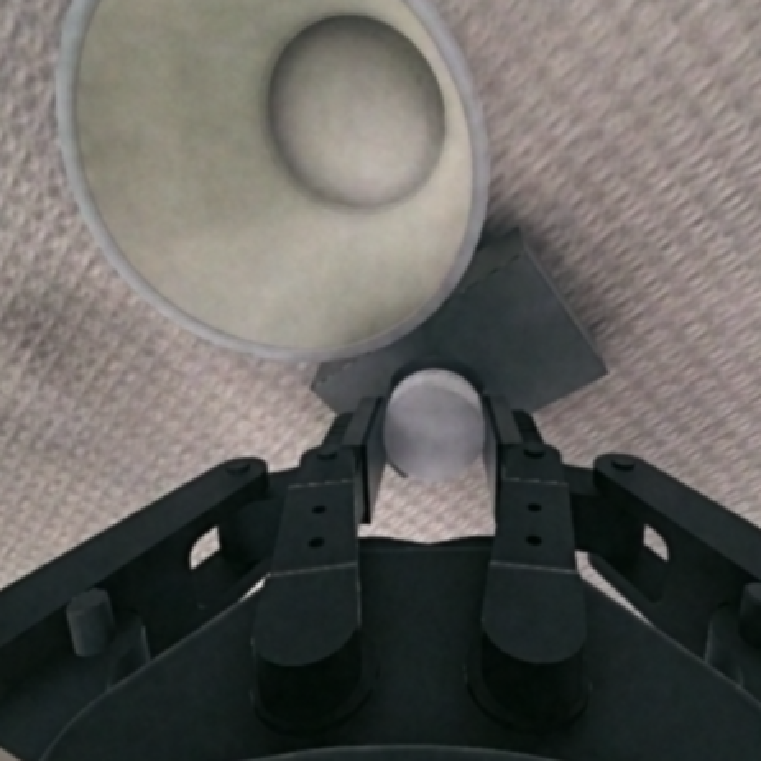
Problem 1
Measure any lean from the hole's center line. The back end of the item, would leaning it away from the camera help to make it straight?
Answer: Yes

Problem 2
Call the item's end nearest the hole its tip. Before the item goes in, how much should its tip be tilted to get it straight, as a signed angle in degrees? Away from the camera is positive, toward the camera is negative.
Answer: -18.6°

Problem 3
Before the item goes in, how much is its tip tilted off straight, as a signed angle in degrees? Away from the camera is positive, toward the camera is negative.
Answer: +18.6°
